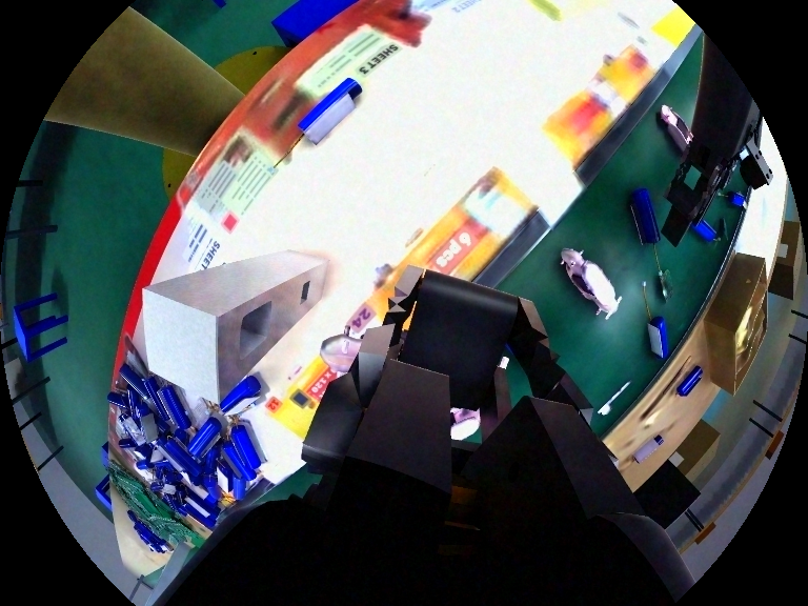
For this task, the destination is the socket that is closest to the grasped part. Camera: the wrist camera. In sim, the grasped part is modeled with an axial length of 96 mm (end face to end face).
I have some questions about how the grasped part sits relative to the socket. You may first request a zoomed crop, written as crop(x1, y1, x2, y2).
crop(190, 240, 370, 420)
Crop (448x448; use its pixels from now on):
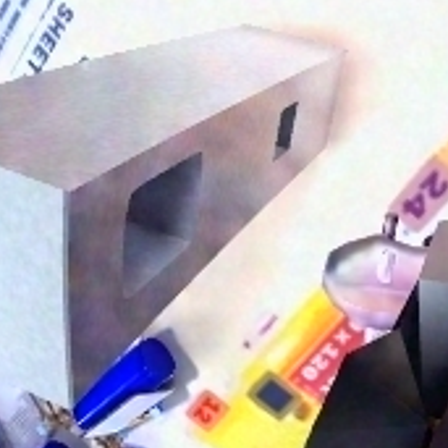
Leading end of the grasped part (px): (324, 268)
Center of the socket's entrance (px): (164, 221)
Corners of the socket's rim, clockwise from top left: (125, 194), (205, 145), (194, 240), (121, 308)
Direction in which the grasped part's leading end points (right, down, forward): [-0.95, -0.21, -0.21]
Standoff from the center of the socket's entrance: 31 mm
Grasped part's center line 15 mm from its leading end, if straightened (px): (402, 289)
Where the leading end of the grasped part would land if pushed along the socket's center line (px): (176, 224)

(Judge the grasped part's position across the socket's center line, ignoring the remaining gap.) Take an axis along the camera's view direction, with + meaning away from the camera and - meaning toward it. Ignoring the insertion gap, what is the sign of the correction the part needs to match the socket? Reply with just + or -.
-

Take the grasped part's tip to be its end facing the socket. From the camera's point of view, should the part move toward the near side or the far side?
Toward the near side.

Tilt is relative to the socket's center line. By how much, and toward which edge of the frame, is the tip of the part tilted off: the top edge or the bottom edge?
4° toward the bottom edge

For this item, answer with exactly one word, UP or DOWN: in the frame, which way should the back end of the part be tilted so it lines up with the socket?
DOWN

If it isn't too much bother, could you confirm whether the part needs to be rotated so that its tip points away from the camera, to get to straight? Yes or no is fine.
Yes
